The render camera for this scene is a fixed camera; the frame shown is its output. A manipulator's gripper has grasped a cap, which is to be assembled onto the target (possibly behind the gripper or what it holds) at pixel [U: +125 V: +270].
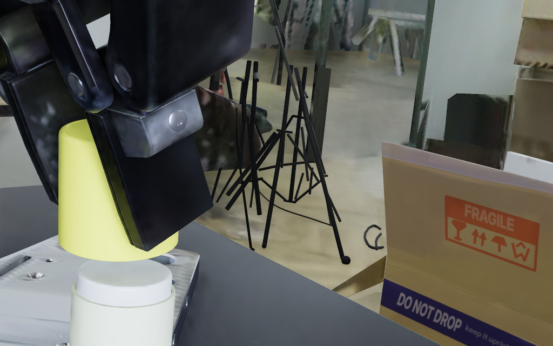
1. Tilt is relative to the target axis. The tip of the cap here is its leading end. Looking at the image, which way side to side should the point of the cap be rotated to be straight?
Left
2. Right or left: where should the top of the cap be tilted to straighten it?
right
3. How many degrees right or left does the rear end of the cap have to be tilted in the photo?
2° right.
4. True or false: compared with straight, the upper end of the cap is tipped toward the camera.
True
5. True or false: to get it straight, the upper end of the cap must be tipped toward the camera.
False
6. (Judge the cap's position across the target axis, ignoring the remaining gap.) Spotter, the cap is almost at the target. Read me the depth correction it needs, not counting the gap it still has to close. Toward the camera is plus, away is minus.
-2.2 mm
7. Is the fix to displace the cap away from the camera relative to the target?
Yes
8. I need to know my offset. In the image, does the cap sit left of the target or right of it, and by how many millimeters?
Left of it, 2.1 mm
